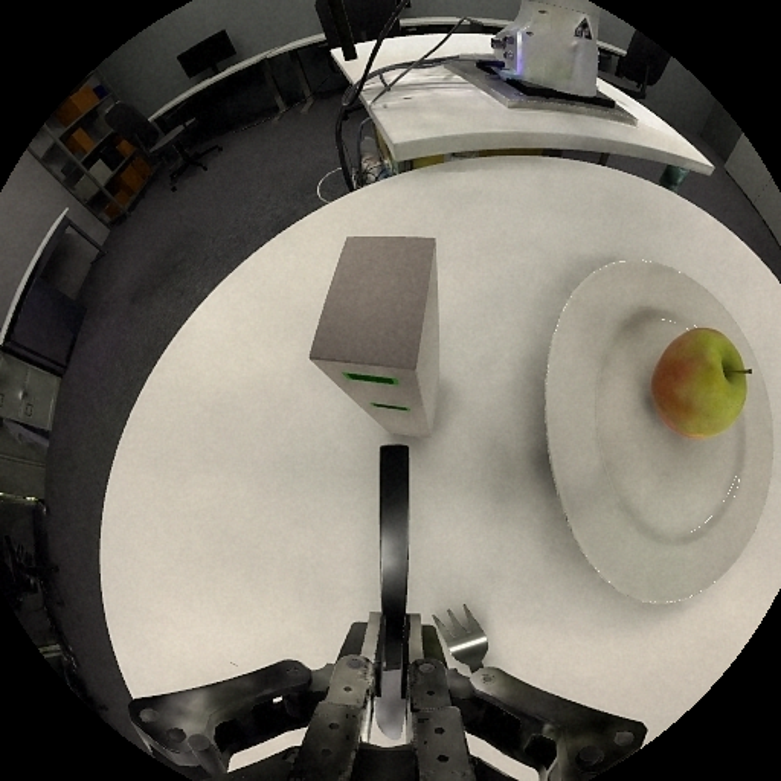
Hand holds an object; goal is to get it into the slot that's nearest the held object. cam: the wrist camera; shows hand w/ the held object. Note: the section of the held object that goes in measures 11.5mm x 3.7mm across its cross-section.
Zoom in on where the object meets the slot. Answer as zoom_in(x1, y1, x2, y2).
zoom_in(260, 340, 470, 550)
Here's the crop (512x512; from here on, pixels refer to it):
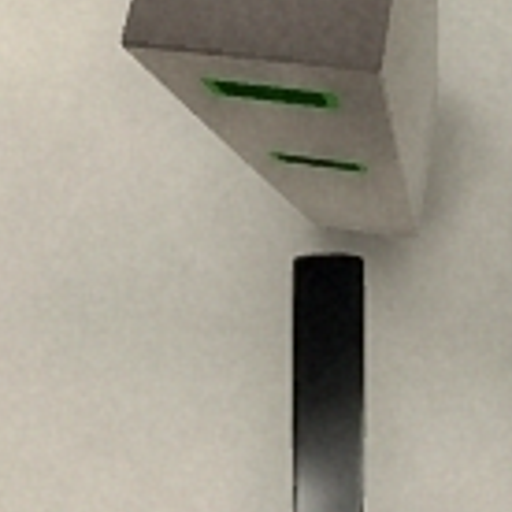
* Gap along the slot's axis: 14 mm
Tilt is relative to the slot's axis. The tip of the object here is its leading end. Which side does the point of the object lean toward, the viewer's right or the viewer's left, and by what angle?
The viewer's left, 10°
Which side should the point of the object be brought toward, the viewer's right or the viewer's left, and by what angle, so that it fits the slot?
The viewer's right, 10°
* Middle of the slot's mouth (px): (318, 162)
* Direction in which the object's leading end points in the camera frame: [0.01, -1.00, 0.06]
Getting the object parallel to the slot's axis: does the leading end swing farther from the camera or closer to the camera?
Farther
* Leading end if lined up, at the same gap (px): (302, 248)
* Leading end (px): (328, 254)
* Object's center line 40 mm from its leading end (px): (326, 492)
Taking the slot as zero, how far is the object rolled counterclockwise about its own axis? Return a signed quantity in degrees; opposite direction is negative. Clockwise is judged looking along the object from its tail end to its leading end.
-21
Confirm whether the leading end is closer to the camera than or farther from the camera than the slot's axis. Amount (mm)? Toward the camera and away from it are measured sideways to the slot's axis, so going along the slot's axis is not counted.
Unclear from this view: somewhere between 8 mm closer and 4 mm farther. A closer look or another angle would help.
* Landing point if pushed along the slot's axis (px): (343, 169)
